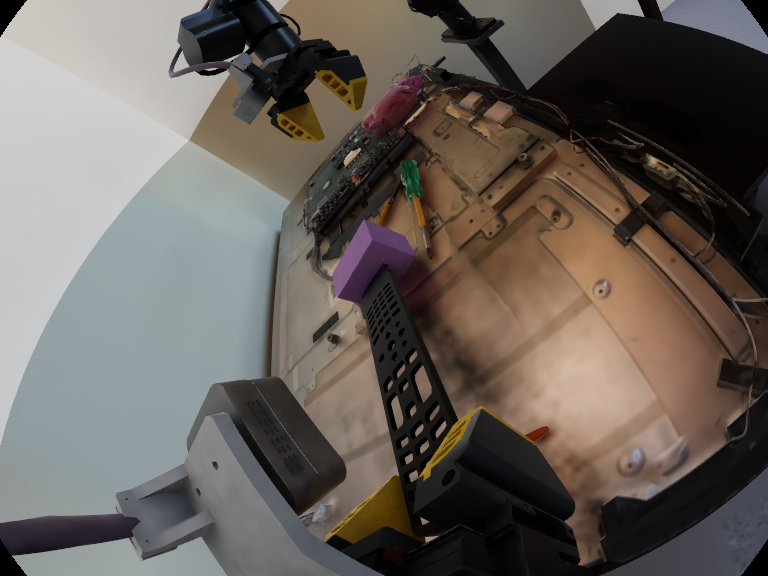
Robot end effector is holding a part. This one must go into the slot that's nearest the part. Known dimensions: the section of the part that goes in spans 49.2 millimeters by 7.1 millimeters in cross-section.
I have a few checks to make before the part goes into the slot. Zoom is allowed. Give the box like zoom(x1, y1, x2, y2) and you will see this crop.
zoom(300, 230, 520, 450)
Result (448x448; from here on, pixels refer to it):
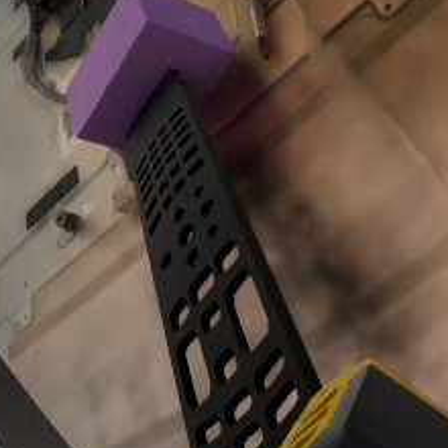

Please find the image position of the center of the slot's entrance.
(151, 104)

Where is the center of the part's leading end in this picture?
(153, 109)

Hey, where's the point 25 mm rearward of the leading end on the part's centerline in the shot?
(159, 131)

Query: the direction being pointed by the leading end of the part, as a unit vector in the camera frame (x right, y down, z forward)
[-0.16, -0.44, 0.88]

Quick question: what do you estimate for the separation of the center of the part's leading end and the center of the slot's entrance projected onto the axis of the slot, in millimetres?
2.3

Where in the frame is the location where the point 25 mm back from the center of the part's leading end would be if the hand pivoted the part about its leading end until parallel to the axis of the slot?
(163, 140)

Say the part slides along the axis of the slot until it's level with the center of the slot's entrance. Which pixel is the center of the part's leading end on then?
(152, 107)

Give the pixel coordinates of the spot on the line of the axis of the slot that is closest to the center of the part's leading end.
(152, 107)

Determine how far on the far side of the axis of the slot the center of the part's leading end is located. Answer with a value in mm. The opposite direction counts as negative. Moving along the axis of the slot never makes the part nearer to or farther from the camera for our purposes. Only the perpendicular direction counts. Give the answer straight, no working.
1.5

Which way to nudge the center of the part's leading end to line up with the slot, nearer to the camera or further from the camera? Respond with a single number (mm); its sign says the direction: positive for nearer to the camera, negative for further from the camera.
1.5

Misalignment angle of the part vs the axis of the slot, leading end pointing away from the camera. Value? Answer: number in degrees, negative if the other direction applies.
14.4

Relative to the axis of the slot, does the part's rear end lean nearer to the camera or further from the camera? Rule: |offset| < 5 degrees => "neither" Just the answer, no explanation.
Nearer

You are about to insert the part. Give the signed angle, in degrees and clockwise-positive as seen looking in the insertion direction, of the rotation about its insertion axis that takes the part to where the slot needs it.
-5.0°

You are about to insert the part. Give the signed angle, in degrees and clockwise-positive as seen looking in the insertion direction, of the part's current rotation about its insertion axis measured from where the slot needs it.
+5.0°
